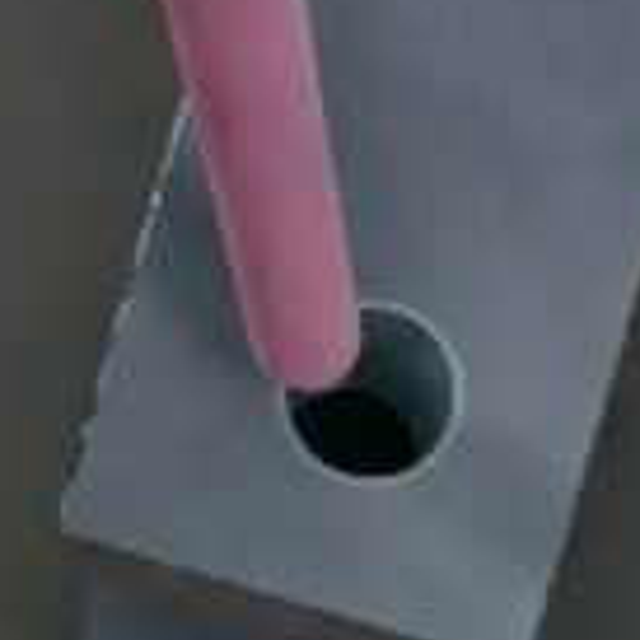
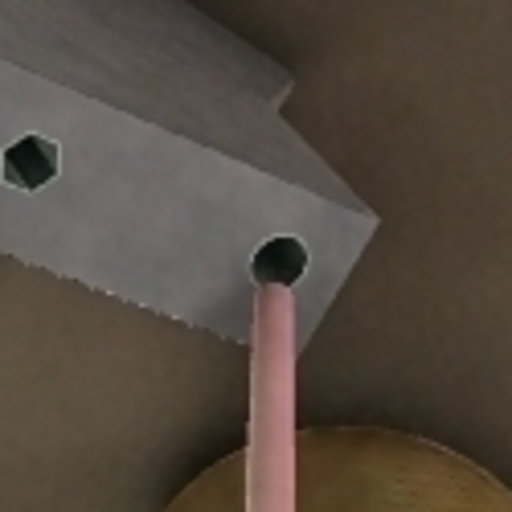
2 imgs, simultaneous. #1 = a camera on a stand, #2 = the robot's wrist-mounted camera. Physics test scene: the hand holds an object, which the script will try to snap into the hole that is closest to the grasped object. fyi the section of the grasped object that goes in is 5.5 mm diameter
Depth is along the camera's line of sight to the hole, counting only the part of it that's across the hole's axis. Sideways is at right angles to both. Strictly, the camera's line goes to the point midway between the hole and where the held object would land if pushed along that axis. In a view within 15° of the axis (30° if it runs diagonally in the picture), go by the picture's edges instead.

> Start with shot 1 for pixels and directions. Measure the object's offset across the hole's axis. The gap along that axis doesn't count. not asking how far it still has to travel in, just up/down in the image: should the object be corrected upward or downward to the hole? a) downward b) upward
a
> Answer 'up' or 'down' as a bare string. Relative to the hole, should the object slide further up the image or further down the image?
down
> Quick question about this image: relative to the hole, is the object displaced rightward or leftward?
It's displaced leftward.
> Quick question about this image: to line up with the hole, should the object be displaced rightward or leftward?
It should be displaced rightward.
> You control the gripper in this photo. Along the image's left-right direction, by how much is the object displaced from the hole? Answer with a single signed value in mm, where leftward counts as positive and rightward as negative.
+3.1 mm
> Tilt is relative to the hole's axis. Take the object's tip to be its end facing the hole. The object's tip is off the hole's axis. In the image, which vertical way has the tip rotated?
Down
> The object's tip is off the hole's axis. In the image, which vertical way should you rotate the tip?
Up
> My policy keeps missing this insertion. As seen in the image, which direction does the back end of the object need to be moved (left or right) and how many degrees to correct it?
Right, 7 degrees
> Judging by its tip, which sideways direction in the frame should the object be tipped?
Left
